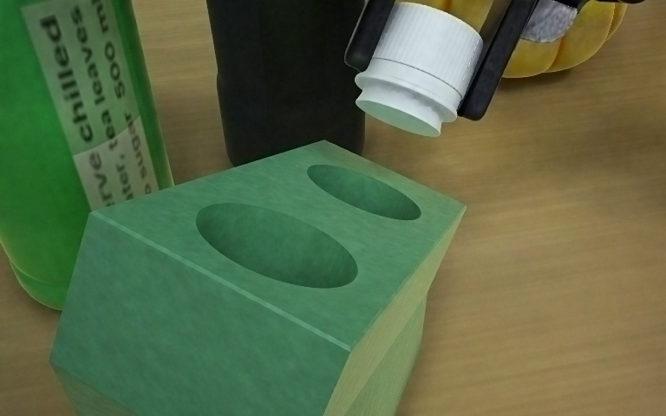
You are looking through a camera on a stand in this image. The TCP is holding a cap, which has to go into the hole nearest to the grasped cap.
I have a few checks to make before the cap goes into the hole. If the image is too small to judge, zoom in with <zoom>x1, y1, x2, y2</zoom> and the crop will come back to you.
<zoom>210, 0, 540, 330</zoom>
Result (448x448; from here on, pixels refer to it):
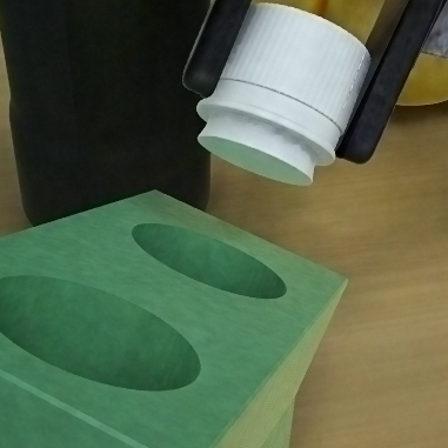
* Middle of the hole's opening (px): (209, 259)
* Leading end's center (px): (253, 161)
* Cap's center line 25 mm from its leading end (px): (298, 51)
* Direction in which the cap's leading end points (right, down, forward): [-0.38, 0.93, -0.03]
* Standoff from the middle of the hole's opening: 19.9 mm
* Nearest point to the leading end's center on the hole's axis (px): (246, 169)
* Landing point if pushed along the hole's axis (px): (218, 247)

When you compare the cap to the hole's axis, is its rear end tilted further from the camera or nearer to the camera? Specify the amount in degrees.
Further, 20°

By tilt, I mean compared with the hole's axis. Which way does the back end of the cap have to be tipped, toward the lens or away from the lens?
Toward the lens

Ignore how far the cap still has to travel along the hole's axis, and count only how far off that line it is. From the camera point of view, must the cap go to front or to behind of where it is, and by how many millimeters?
To front, 11.7 mm

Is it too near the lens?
No

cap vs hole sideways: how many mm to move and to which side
0.9 mm, left
